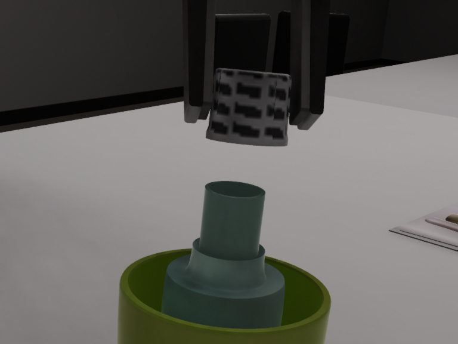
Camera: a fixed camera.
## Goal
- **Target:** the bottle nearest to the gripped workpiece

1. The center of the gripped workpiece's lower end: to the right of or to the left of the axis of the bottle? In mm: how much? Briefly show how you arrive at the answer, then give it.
Lower end at (246, 141), bottle at (235, 189)
Gap along the axis ≈ 15.0 mm
Pushed straight on, it lands at (242, 184)
Its miss has a component of 6.3 px to the right
Scale that way ≈ 3.0 px/mm
Offset = 6.3 / 3.0 = 2.1 mm
=> right, 2.1 mm
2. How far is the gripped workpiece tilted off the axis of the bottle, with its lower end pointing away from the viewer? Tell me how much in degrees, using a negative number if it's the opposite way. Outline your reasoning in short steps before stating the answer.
If it were straight, the gripped workpiece would be seen about 78° from end-on
It's seen about 85° from end-on
Its rear end leans 85 - 78 = 7° away from the viewer, so its lower end points toward the viewer
=> -7
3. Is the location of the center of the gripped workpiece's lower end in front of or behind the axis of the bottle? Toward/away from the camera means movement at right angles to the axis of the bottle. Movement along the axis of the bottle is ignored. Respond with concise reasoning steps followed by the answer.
Lower end at (246, 141), bottle at (235, 189)
Gap along the axis ≈ 15.0 mm
Pushed straight on, it lands at (242, 184)
Its miss has a component of 5.2 px away from the viewer
Scale that way ≈ 0.79 px/mm
Offset = 5.2 / 0.79 = 6.6 mm
=> behind
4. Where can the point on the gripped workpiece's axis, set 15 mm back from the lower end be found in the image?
(250, 96)
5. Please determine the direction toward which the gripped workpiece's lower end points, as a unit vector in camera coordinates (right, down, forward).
[-0.09, 0.99, 0.13]
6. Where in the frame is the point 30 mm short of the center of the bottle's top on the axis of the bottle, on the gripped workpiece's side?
(244, 99)
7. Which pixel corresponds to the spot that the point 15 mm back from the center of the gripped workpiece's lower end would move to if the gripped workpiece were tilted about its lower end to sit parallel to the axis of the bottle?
(251, 96)
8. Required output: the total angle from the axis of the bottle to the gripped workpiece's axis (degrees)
7 degrees
